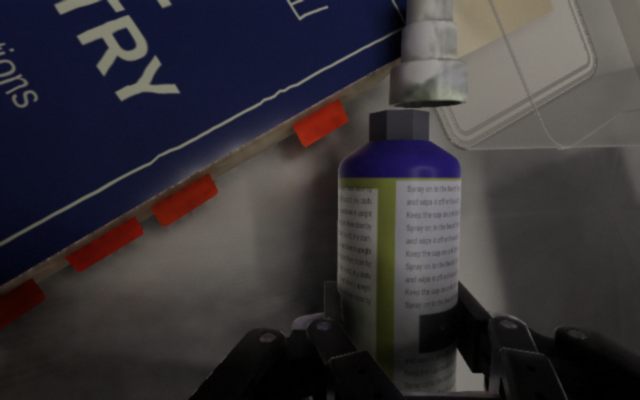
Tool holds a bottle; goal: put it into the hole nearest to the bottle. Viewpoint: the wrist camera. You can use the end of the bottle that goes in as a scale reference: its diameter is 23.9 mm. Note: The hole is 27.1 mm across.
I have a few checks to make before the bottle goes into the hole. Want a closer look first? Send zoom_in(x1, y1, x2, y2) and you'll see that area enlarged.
zoom_in(260, 70, 560, 370)
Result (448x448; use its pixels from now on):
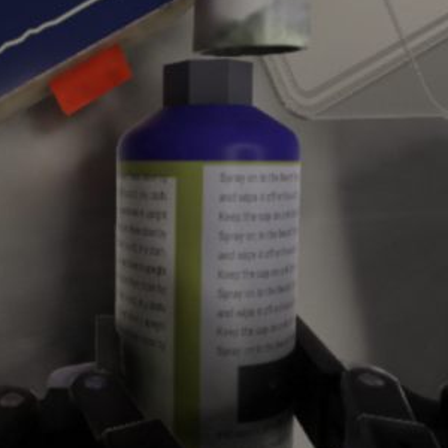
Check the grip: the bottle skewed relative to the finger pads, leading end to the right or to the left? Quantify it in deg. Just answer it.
right, 1 deg
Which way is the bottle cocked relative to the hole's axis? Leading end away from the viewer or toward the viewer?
away
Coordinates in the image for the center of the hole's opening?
[249, 51]
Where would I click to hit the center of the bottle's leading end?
[206, 67]
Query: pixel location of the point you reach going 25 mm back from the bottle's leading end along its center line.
[205, 156]
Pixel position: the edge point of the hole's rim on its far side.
[247, 55]
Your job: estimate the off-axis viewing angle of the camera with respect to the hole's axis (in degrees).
85 deg
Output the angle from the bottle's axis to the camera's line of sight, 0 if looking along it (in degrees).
80 deg
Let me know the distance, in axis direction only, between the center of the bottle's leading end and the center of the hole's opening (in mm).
4.0 mm
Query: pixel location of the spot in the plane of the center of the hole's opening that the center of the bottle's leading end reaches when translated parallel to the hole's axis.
[206, 52]
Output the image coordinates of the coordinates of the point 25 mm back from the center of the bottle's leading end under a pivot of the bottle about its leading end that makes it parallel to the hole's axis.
[205, 155]
